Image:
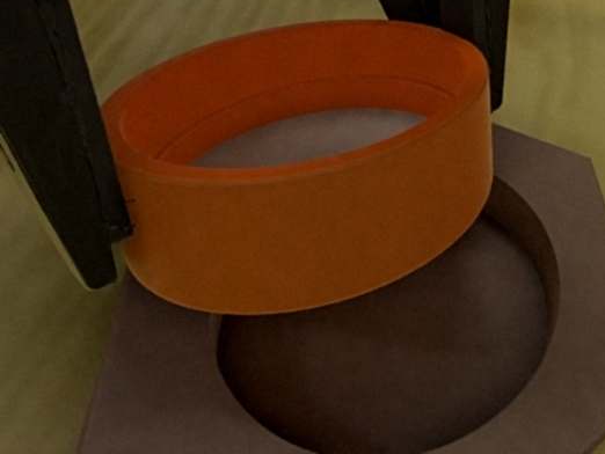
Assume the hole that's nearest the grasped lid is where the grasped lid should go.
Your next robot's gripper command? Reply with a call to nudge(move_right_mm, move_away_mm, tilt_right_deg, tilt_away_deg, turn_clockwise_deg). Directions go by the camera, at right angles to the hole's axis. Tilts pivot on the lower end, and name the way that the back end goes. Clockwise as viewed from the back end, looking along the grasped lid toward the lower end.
nudge(11.0, -7.6, 8, -19, 0)
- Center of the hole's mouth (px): [397, 276]
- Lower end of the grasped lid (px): [323, 194]
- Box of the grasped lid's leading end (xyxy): [126, 115, 493, 320]
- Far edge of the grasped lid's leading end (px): [341, 116]
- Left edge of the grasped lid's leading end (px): [133, 223]
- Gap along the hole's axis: 10.5 mm
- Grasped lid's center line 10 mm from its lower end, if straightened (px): [323, 149]
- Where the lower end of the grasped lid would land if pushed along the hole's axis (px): [324, 237]
